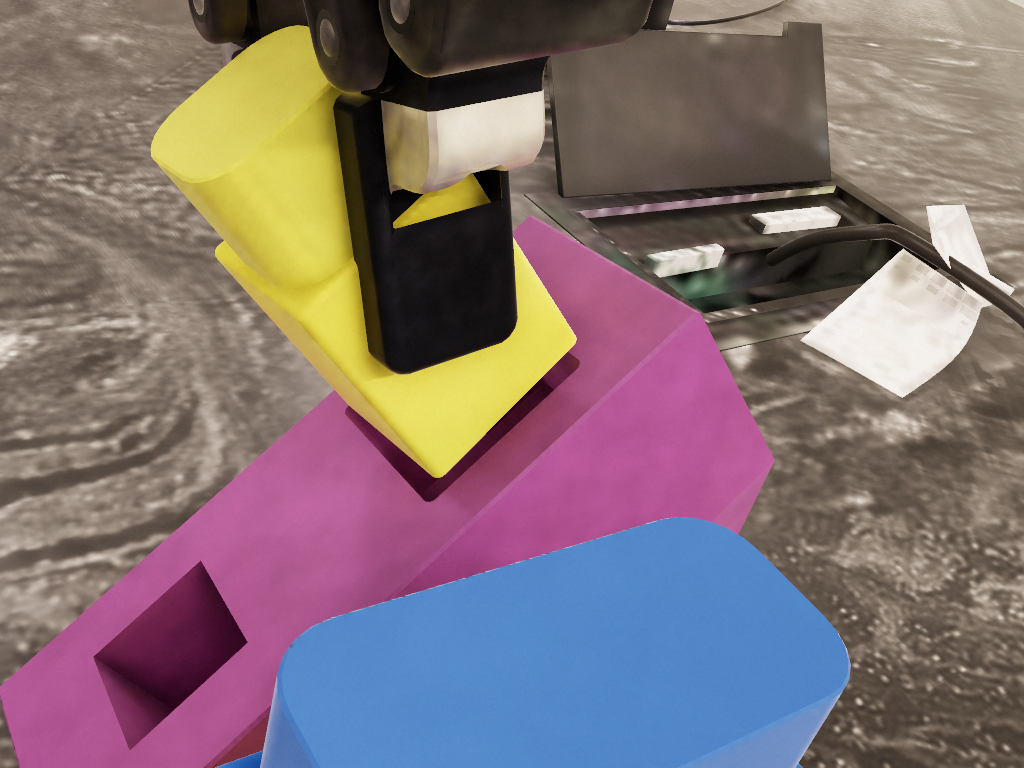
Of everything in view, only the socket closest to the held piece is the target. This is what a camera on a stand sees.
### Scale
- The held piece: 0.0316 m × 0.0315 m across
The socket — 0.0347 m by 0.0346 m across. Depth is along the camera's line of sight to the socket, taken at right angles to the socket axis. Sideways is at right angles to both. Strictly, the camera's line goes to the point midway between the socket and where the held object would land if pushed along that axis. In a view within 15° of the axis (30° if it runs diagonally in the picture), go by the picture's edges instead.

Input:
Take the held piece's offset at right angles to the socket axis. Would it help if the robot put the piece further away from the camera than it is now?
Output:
Yes
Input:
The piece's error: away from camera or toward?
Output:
Toward the camera.
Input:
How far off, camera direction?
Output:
7.7 mm too close to the camera.
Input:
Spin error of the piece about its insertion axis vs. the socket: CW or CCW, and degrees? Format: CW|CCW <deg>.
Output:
CCW 4
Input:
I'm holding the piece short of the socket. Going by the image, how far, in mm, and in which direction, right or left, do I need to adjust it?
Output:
1.8 mm, left
